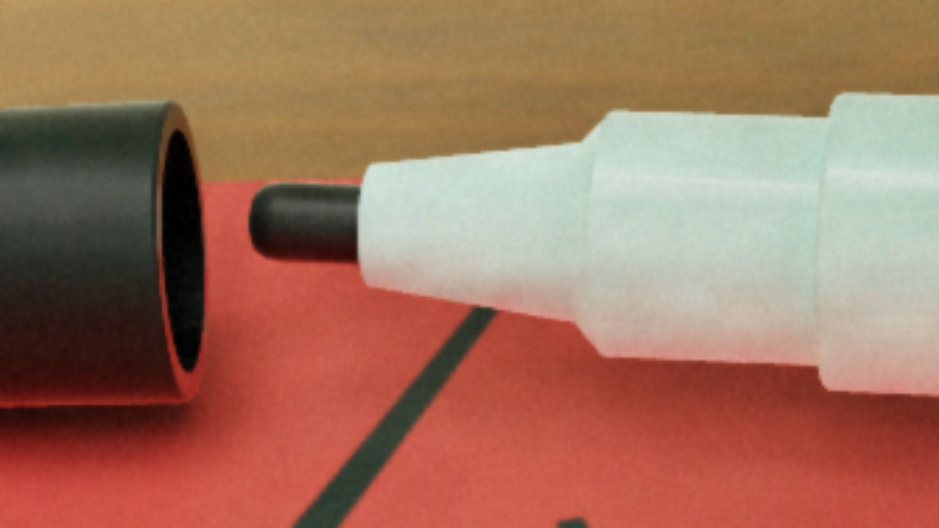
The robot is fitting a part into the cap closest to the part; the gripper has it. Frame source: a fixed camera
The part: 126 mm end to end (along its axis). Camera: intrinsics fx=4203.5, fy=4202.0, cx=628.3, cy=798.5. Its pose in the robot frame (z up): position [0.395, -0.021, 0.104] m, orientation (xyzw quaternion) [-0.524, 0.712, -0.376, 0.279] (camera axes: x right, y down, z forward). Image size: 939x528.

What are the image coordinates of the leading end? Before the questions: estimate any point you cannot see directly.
x=253, y=220
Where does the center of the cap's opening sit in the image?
x=183, y=251
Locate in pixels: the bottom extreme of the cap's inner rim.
x=189, y=374
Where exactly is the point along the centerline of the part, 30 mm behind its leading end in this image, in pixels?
x=851, y=243
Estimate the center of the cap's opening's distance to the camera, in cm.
21.5 cm
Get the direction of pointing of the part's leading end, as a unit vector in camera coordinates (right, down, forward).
[-0.99, -0.06, 0.16]
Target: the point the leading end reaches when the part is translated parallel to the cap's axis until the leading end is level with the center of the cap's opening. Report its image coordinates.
x=177, y=223
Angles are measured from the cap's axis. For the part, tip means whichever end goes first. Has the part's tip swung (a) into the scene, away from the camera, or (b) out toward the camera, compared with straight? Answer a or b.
a
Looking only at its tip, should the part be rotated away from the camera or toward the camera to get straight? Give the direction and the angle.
Toward the camera, 5°
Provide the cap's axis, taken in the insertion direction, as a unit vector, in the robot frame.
[0.34, 0.94, -0.06]
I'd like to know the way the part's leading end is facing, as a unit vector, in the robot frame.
[0.45, 0.89, -0.04]
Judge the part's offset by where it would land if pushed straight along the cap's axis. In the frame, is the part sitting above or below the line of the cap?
Above
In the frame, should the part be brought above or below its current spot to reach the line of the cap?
Below
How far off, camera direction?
1 mm too close to the camera.
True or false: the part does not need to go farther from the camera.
False
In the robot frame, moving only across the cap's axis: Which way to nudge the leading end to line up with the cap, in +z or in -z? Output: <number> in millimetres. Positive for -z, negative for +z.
2
